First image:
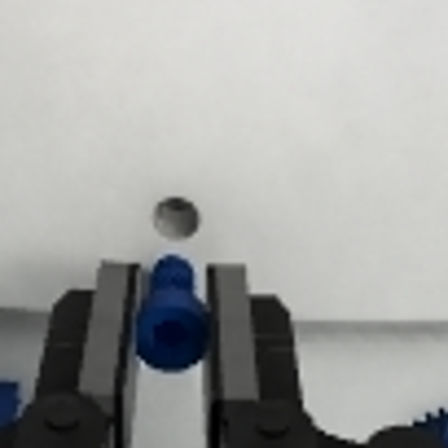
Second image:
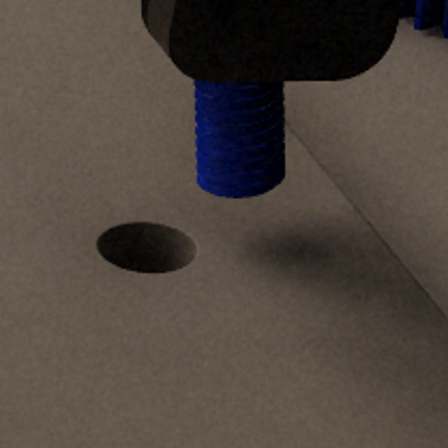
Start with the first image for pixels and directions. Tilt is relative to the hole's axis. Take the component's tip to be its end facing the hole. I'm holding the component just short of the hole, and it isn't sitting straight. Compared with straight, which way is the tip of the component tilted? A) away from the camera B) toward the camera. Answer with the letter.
A

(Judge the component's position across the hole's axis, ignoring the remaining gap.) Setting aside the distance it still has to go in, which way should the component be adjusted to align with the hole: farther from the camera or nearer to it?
Nearer
